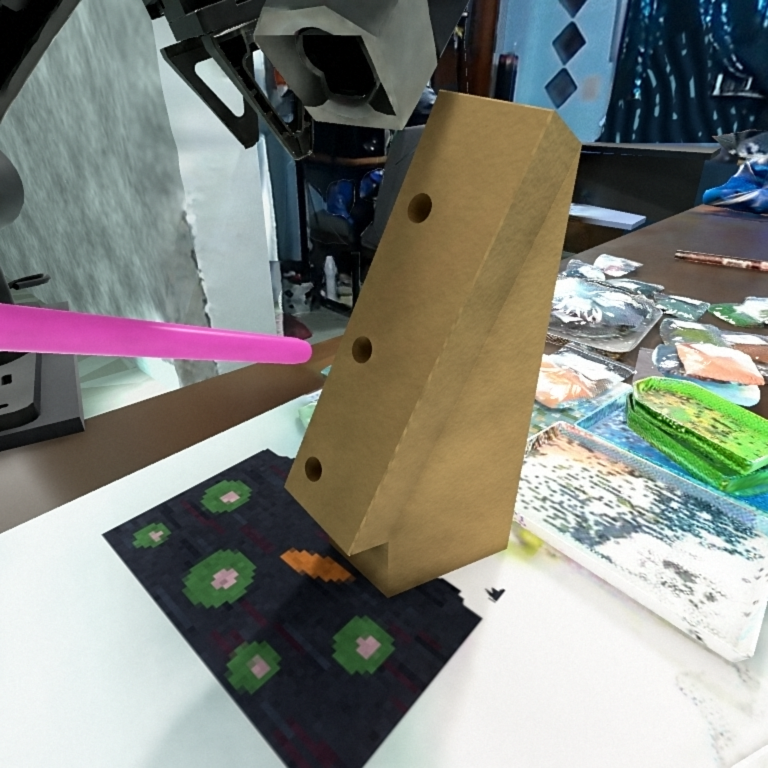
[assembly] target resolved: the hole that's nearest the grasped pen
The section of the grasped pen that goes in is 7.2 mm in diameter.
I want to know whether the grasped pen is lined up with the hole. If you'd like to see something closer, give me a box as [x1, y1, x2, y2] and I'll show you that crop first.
[210, 240, 430, 460]
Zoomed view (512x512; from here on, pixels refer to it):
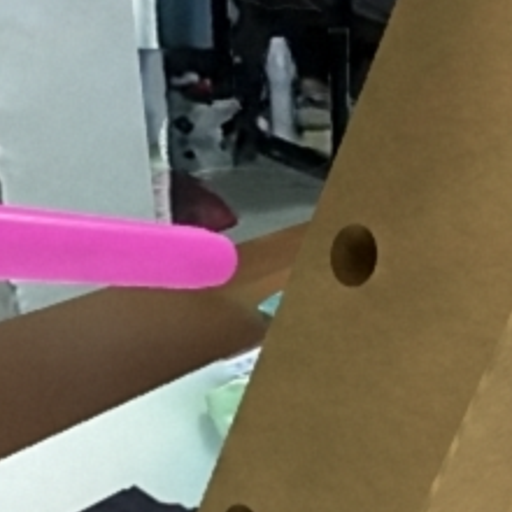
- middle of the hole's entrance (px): (353, 255)
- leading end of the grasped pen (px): (217, 259)
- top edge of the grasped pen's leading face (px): (219, 233)
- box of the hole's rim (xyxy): [330, 223, 377, 287]
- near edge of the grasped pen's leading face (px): (238, 262)
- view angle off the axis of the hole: 42.4°
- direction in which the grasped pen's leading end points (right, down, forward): [0.49, -0.01, 0.87]
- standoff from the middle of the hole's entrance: 24.0 mm
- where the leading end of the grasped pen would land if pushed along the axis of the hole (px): (350, 272)
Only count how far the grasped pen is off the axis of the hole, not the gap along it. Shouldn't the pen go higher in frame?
Yes
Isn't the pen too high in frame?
No
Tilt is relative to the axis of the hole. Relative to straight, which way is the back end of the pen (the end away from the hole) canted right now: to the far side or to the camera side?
Camera side
